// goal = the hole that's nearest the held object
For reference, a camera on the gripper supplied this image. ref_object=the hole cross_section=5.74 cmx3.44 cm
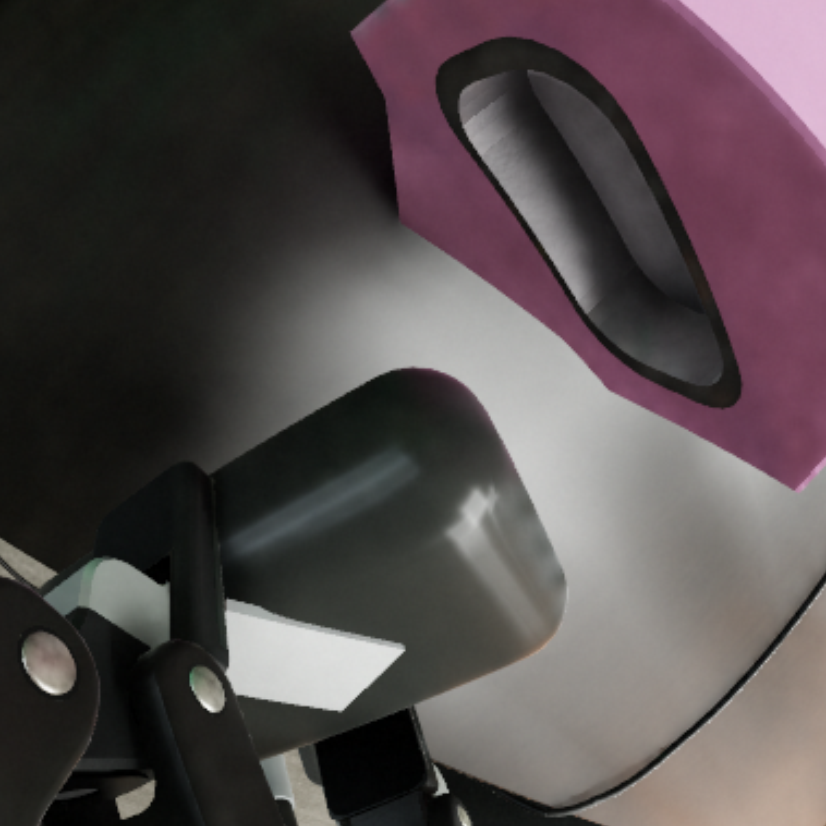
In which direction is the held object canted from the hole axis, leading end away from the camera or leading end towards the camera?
Towards
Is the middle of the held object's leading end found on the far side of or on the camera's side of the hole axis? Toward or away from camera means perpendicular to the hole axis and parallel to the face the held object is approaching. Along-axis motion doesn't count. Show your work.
Leading end at [528, 494], hole at [597, 239]
Gap along the axis ≈ 33.5 mm
Pushed straight in, it lands at [662, 358]
Its miss has a component of 37.6 px away from the camera
Scale that way ≈ 2.68 px/mm
Offset = 37.6 / 2.68 = 14.0 mm
So: Far side
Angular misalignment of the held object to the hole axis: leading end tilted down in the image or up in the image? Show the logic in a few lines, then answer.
Leading end at [528, 494]
50 mm back along its center line: [272, 619]
If it were straight, that would be at [312, 697]
The difference has a component of 83.3 px up in the image
At about 5.64 px/mm, that's 83.3 / 5.64 = 14.8 mm
Its back end leans asin(14.8 / 50) = 17° that way, so its leading end points down in the image
So: Down
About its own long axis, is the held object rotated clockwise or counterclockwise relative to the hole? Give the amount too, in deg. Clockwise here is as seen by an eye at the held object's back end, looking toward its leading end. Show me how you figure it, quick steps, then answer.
Across its leading end, its midline runs from [508, 455] to [551, 539]
Matched to the hole, that would run from [510, 460] to [549, 535]
So it's rolled about 6° clockwise
So: 6 deg clockwise
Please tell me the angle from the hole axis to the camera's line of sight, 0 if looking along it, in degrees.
62
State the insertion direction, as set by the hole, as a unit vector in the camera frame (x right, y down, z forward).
[0.71, -0.69, -0.14]
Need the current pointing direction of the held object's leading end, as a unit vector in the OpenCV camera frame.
[0.86, -0.44, -0.26]
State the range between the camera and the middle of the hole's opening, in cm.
9.3 cm
